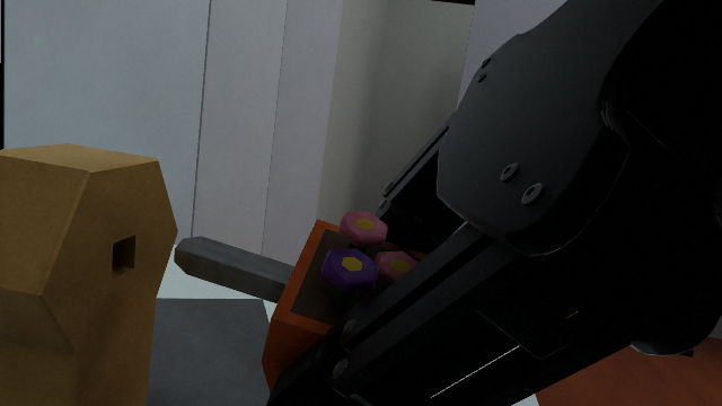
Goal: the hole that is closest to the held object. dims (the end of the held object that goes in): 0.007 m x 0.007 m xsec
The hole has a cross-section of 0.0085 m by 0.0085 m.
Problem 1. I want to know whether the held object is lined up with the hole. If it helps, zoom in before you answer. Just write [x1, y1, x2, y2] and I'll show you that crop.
[30, 90, 310, 370]
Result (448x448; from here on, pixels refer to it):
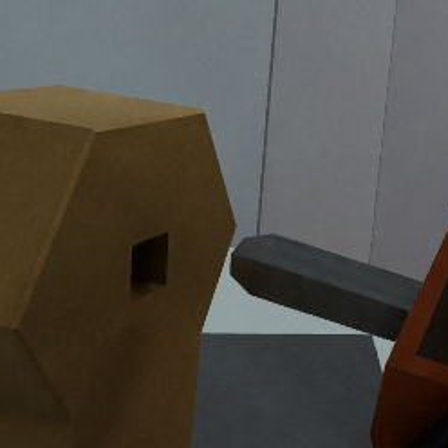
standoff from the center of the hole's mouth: 10.2 mm
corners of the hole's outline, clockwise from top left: (132, 245), (168, 230), (166, 285), (129, 304)
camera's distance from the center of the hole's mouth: 12.7 cm
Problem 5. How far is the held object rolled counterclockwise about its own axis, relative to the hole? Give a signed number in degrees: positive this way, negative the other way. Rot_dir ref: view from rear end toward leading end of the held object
21
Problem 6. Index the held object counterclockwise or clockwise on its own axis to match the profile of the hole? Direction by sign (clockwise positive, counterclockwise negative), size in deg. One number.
21
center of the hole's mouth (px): (149, 266)
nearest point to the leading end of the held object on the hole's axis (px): (216, 279)
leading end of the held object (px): (236, 255)
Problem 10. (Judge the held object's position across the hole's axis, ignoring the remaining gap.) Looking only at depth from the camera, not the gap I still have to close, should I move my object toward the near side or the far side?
Toward the near side.
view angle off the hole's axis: 59°
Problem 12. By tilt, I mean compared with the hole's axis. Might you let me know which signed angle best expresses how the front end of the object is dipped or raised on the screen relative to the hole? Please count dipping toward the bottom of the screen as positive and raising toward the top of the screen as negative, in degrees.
-7°
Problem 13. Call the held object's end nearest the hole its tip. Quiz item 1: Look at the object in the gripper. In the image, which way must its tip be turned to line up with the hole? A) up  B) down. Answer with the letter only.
B
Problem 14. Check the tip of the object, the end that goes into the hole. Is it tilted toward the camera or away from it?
Toward the camera
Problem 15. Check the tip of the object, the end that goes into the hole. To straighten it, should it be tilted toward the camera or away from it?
Away from it
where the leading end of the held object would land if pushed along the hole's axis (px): (172, 243)
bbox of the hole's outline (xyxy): [129, 230, 168, 304]
